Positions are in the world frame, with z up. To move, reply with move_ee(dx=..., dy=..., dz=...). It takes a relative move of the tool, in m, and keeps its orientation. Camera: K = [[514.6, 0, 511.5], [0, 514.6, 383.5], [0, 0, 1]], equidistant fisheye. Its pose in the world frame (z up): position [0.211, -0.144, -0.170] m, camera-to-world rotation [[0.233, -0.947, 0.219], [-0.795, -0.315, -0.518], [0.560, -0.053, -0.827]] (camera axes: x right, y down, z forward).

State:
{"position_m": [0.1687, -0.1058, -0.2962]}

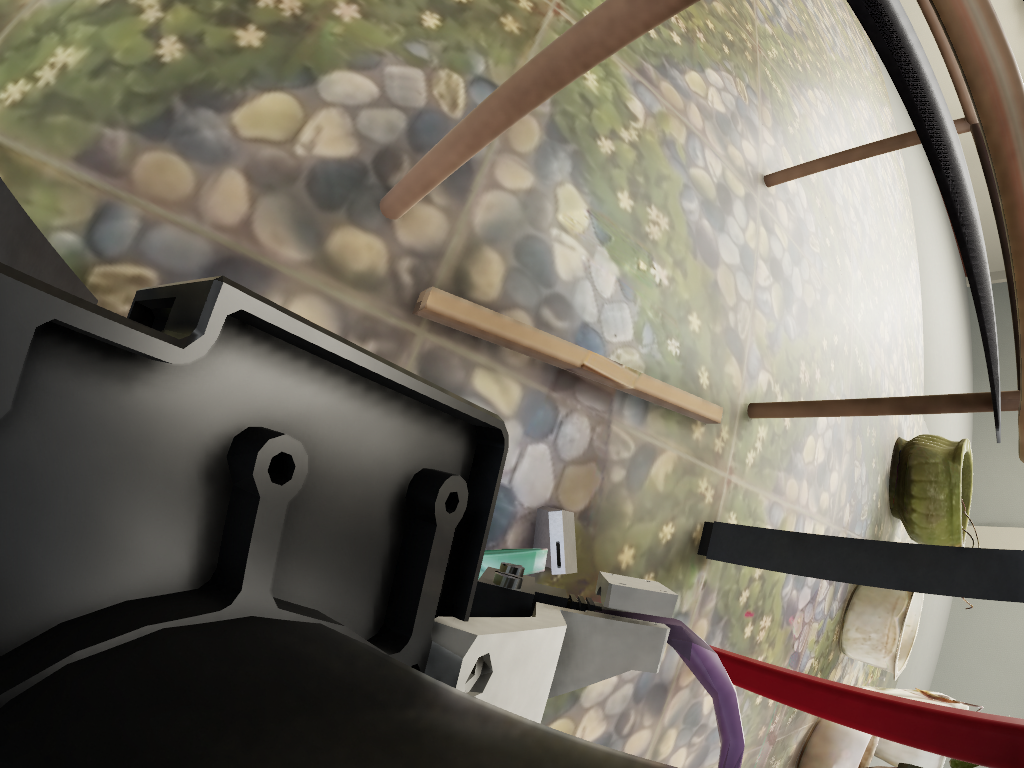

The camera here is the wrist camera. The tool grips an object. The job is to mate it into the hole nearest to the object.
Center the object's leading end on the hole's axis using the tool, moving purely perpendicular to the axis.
move_ee(dx=0.0027, dy=0.0008, dz=-0.0013)
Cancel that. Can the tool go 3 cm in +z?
move_ee(dx=0.0000, dy=0.0000, dz=0.0300)
